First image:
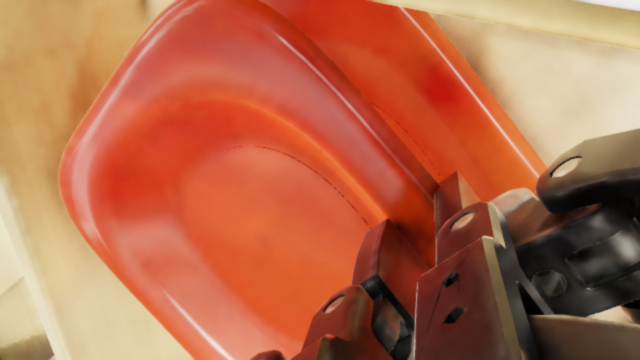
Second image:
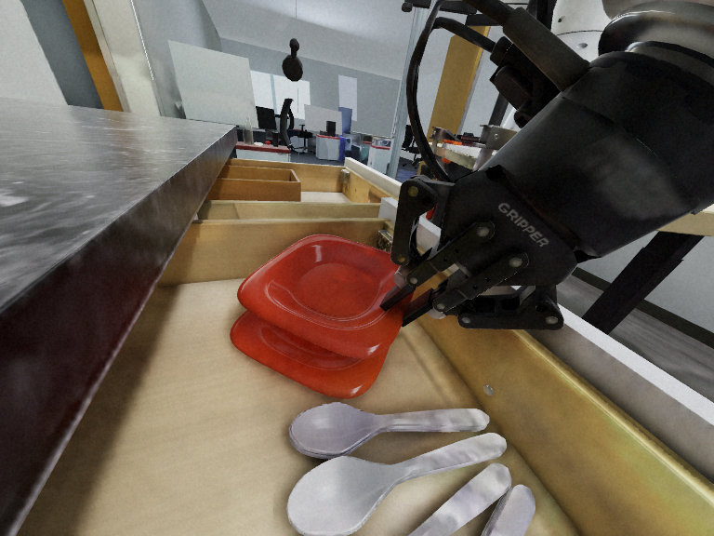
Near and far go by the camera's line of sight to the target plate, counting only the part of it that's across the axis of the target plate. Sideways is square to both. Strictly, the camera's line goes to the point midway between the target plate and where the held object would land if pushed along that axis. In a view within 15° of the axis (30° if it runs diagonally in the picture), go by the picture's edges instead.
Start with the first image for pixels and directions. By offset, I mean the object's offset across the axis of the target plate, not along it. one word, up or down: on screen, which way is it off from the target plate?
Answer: up

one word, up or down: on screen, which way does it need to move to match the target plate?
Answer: down

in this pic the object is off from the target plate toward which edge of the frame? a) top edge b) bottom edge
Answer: a

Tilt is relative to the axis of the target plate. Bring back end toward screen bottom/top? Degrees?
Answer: Toward screen top, 4°

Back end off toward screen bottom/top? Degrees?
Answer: Toward screen bottom, 4°

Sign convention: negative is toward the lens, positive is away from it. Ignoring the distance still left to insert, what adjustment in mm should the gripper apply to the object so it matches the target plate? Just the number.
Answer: 10
